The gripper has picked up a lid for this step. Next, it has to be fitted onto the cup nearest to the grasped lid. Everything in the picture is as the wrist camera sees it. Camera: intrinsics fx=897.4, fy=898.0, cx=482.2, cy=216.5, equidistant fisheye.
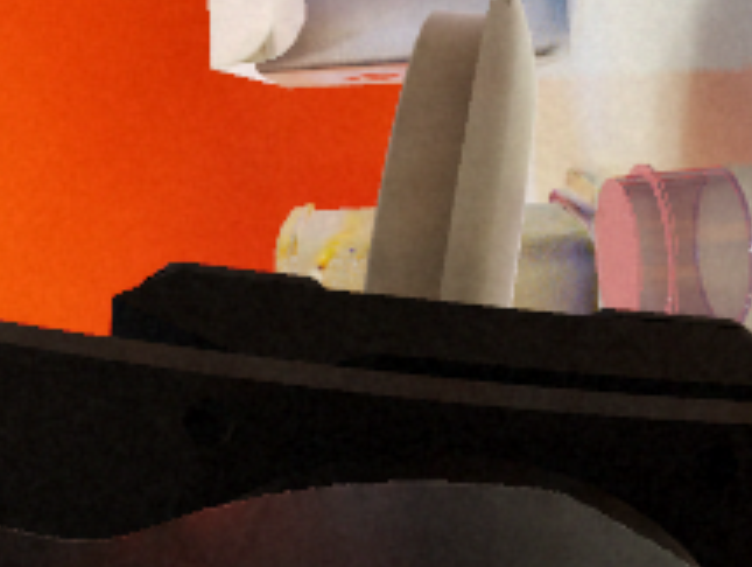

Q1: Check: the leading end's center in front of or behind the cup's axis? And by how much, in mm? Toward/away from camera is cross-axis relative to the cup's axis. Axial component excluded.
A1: Hard to tell from this view: probably between 12 mm in front and 3 mm behind. A closer look or another angle would help.

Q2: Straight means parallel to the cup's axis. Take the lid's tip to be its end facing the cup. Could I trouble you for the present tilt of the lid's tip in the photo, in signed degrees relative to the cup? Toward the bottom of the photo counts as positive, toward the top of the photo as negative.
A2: +13°

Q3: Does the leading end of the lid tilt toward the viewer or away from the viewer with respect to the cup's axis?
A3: toward

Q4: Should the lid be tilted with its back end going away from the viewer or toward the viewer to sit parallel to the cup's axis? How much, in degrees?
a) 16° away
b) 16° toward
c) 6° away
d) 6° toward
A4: d

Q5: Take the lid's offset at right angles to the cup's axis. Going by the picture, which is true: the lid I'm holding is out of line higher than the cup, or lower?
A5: lower

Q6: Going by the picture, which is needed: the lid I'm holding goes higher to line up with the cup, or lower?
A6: higher
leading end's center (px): (505, 286)
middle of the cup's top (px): (614, 258)
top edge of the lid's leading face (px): (537, 64)
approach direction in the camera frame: [0.99, -0.07, 0.11]
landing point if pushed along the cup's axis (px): (619, 277)
